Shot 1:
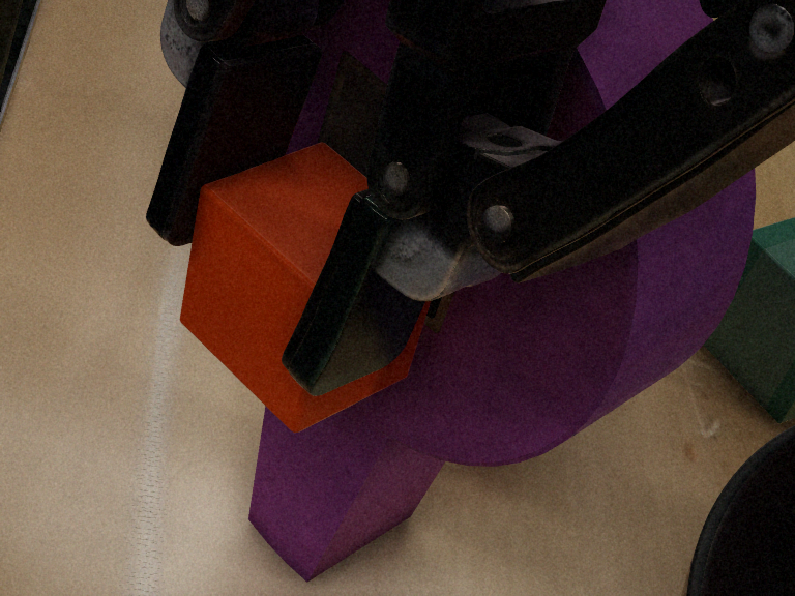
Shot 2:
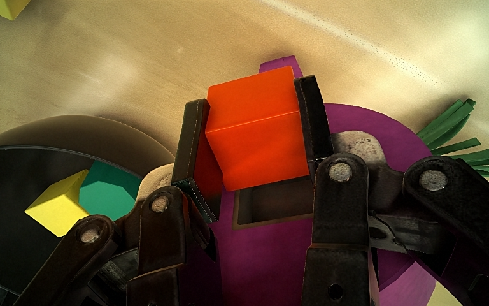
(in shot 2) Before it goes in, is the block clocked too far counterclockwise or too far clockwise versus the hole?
counterclockwise
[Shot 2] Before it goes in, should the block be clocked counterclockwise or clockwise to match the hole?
clockwise
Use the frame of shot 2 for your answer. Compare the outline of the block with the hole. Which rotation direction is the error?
Counterclockwise
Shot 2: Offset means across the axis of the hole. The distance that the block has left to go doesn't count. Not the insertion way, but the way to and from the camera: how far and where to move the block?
10.0 mm closer to the camera
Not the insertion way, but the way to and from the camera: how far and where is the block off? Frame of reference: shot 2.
10.0 mm too far from the camera
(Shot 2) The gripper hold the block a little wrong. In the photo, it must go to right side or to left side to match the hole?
Right side
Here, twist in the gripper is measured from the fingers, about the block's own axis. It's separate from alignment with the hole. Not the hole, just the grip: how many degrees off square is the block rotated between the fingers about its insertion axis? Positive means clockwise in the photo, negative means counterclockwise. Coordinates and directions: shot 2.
-3°
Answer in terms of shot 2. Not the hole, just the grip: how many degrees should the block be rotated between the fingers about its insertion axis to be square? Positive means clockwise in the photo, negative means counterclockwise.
3°
